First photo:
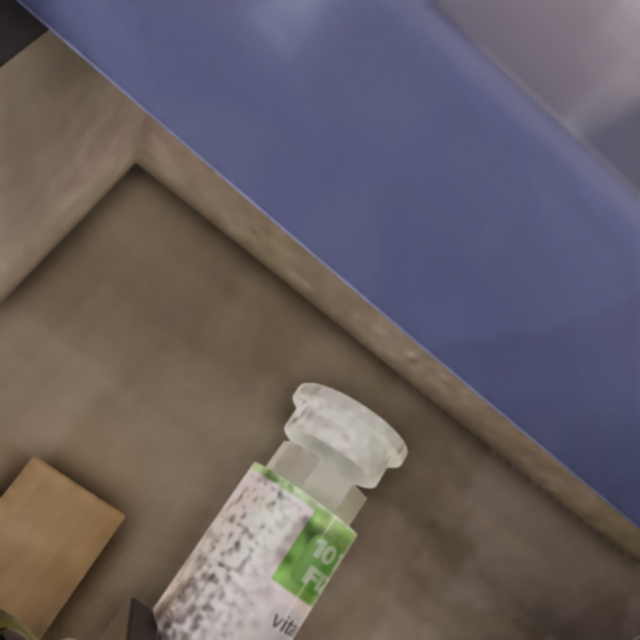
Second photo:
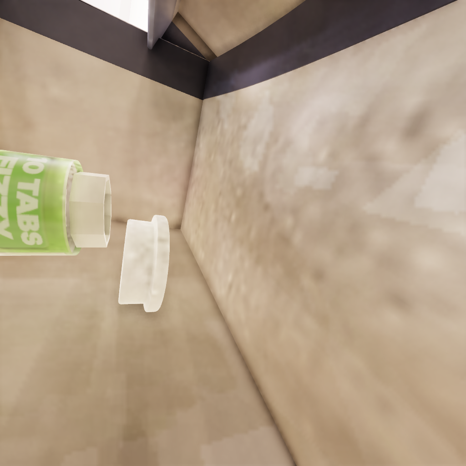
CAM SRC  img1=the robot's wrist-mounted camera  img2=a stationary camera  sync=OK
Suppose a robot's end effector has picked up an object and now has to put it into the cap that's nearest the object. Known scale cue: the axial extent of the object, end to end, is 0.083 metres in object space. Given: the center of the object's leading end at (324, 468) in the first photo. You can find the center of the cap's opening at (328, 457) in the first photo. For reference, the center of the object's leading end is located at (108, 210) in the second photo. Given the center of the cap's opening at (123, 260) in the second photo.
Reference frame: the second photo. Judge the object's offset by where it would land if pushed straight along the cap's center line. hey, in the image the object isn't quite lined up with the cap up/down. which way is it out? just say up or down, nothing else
up
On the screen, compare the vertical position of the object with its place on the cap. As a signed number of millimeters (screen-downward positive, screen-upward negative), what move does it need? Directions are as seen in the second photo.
+16.3 mm
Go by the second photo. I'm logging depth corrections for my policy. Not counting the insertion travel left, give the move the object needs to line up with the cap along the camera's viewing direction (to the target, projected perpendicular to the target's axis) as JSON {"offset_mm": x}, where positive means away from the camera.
{"offset_mm": 2.1}
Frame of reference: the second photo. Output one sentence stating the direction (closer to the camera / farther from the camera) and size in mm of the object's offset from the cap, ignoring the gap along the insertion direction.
The object is 2.1 mm closer to the camera.
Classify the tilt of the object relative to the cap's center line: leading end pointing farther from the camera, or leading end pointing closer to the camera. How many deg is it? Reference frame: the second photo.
Closer, 2.2°
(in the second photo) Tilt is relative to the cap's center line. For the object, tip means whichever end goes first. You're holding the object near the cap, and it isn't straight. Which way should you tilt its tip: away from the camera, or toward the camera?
away
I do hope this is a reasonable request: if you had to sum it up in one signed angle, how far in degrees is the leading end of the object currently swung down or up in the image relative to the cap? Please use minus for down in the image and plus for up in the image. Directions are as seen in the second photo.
+4.2°
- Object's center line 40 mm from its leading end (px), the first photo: (222, 621)
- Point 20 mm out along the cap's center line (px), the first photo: (287, 524)
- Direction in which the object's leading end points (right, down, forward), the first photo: [0.56, -0.77, 0.29]
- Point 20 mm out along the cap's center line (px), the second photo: (51, 257)
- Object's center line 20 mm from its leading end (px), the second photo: (29, 206)
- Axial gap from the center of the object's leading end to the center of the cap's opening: 6.1 mm
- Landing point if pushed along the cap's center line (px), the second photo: (128, 213)
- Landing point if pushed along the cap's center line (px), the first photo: (338, 447)
